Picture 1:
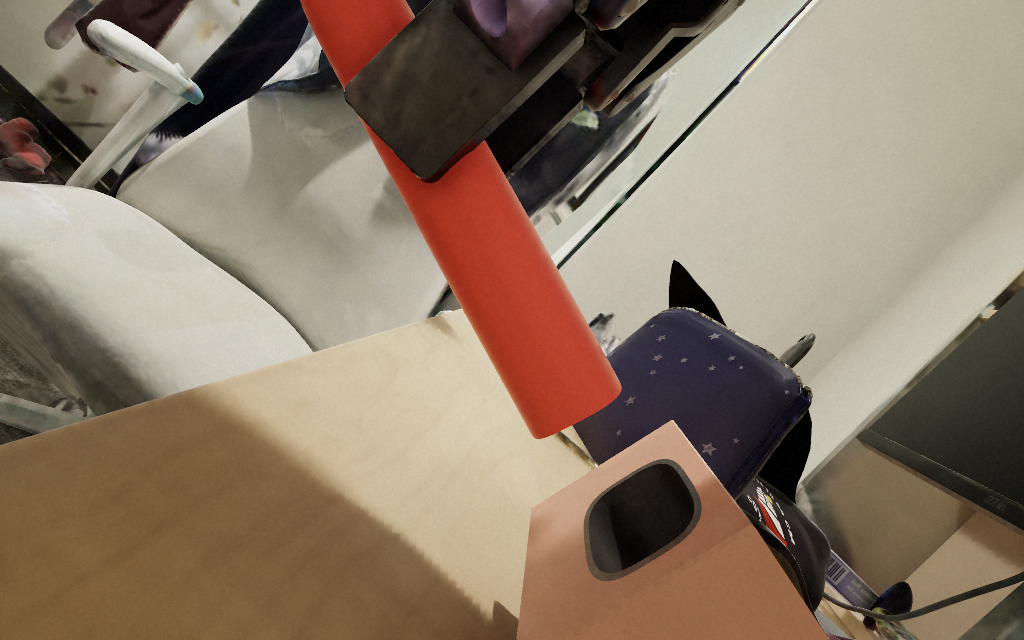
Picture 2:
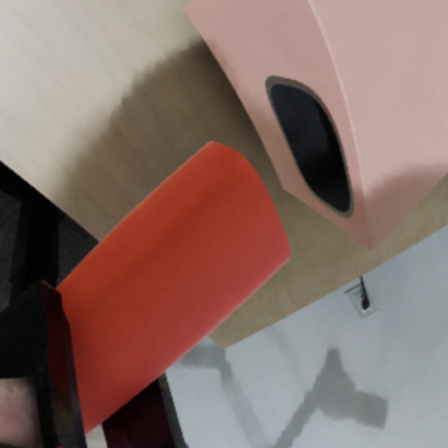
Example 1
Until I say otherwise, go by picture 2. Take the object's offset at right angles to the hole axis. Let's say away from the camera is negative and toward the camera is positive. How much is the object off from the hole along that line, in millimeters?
+2.2 mm
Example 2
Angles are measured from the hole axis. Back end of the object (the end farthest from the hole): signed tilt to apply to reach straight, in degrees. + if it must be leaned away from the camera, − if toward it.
5°
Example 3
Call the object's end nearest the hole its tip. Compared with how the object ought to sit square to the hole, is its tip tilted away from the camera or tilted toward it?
Away from the camera
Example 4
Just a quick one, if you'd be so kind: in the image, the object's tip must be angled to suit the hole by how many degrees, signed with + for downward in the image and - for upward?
+2°
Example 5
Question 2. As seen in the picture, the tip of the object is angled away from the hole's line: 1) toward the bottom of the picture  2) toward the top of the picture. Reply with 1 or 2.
2
